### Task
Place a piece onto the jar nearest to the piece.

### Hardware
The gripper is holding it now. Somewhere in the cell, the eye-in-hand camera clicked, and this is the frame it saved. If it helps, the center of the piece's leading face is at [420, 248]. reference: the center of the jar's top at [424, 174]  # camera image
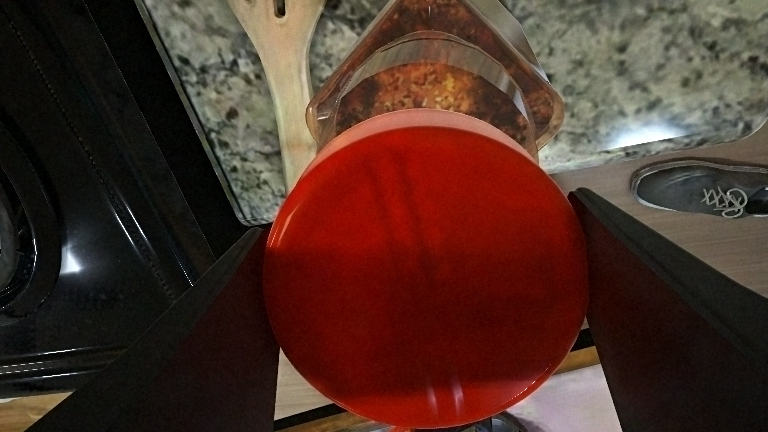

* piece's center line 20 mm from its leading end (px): [424, 290]
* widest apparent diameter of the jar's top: 224 px
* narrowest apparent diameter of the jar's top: 200 px
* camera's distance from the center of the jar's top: 12.0 cm
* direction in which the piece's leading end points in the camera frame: [0.03, -0.30, 0.95]
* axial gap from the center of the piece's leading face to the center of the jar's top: 18.7 mm
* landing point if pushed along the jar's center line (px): [426, 203]
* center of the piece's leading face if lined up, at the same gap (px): [418, 216]
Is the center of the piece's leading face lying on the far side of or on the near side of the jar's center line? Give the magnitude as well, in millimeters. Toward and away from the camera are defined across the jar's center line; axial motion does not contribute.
far side, 7.6 mm
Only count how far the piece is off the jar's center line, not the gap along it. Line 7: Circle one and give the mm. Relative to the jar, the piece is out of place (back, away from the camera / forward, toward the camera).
Back, away from the camera, 7.6 mm
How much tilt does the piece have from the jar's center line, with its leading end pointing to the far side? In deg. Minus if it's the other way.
+14
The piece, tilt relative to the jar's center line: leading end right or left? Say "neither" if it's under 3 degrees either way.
left
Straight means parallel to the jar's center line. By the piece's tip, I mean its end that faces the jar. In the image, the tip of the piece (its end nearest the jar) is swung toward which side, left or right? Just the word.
left
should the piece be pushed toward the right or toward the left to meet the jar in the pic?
toward the left
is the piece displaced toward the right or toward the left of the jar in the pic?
toward the right
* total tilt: 15 degrees
